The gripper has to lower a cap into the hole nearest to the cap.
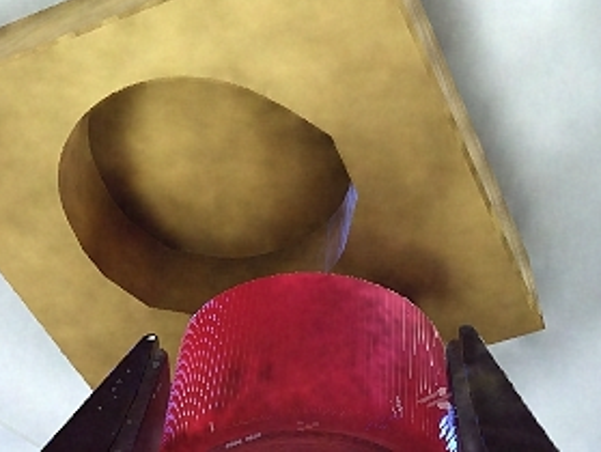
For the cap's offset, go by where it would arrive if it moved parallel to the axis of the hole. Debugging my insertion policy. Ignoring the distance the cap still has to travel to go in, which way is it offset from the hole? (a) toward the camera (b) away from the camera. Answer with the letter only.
b
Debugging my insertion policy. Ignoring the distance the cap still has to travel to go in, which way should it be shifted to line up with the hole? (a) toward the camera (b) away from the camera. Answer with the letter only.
a
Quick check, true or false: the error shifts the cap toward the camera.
False
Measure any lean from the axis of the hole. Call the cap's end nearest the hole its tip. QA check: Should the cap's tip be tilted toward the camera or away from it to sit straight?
The tip should be tilted 7° away from the camera.
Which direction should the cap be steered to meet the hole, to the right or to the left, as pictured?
It should be steered to the left.
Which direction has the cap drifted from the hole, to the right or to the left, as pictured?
It has drifted to the right.
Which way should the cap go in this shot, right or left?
It should go left.
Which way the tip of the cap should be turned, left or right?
It should be turned to the right.
